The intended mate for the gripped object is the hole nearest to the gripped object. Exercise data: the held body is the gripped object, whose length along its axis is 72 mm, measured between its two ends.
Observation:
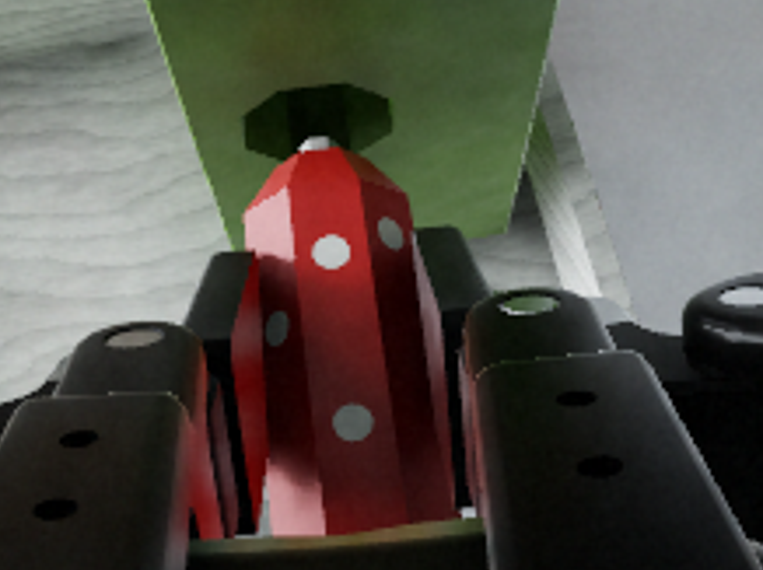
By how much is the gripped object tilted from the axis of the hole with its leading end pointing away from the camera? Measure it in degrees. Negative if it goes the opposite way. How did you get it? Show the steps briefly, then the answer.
If it were straight, the gripped object would be seen about 62° from end-on
It's seen about 59° from end-on
Its rear end leans 62 - 59 = 3° nearer to the camera, so its leading end points further from the camera
Answer: 3

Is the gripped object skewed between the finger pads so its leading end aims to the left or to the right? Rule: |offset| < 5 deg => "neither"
neither

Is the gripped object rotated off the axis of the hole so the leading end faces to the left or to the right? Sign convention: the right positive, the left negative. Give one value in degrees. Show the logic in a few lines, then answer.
Leading end at (318, 145)
50 mm back along its center line: (362, 491)
If it were straight, that would be at (364, 494)
The difference has a component of 1.2 px to the left
At about 8.2 px/mm, that's 1.2 / 8.2 = 0.1 mm
Its rear end leans asin(0.1 / 50) = 0° that way
Answer: 0

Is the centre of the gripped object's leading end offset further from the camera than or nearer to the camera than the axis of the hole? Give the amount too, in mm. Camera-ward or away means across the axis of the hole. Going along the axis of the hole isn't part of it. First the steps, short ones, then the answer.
Leading end at (318, 145), hole at (317, 125)
Gap along the axis ≈ 5.1 mm
Pushed straight in, it lands at (315, 114)
Its miss has a component of 11.2 px nearer to the camera
Scale that way ≈ 3.35 px/mm
Offset = 11.2 / 3.35 = 3.3 mm
Answer: 3.3 mm nearer
